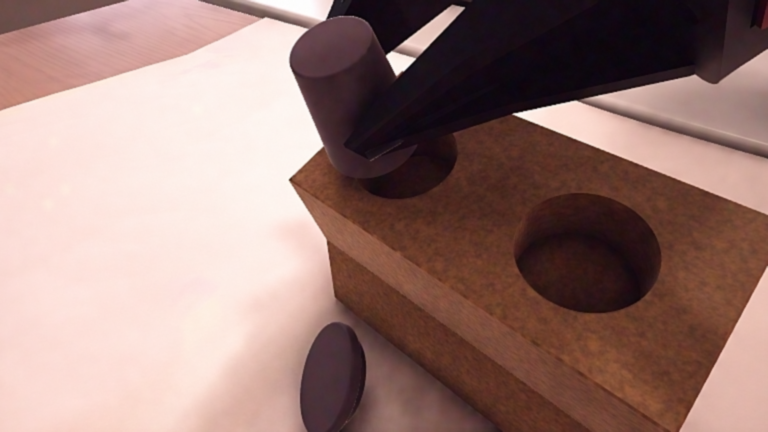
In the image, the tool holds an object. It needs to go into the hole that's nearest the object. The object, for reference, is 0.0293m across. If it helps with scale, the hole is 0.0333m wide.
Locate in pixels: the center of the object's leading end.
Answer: (373, 138)

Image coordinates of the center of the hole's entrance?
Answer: (403, 155)

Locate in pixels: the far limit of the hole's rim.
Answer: (391, 119)

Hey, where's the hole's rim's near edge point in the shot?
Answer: (417, 195)

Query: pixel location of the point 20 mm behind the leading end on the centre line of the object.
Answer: (350, 90)

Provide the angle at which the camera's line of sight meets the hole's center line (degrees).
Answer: 42

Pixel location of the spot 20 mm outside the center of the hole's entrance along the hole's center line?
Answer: (390, 107)

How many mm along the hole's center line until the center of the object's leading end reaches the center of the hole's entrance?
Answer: 7.7 mm

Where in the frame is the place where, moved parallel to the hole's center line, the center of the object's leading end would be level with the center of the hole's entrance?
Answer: (378, 154)

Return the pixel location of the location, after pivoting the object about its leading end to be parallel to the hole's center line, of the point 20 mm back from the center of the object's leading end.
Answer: (355, 86)

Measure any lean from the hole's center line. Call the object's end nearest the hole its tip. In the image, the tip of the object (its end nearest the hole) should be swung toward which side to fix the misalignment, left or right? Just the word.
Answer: left

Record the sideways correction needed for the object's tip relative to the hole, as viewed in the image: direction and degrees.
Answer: Left, 4°

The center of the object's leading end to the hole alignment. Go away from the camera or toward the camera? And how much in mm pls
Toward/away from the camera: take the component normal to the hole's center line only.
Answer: 3.4 mm toward

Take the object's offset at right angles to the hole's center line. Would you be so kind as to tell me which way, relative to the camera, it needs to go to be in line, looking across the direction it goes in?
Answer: Toward the camera

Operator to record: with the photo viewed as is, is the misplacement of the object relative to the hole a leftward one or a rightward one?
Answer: Leftward

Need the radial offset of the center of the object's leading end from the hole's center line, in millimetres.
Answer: 8.1
